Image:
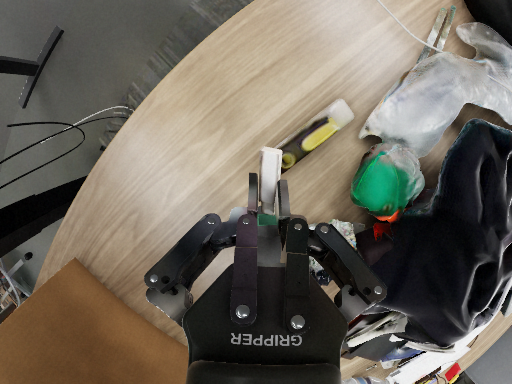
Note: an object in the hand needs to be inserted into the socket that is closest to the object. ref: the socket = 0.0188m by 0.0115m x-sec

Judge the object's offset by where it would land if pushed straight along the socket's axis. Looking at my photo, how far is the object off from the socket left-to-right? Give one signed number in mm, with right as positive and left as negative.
-1.5 mm
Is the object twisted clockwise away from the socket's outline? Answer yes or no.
Yes
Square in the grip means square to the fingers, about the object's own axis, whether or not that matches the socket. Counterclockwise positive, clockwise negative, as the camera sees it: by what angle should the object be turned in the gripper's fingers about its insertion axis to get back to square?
21°
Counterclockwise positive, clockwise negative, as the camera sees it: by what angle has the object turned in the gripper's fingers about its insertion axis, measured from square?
-21°
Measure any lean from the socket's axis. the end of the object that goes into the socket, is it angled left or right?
left
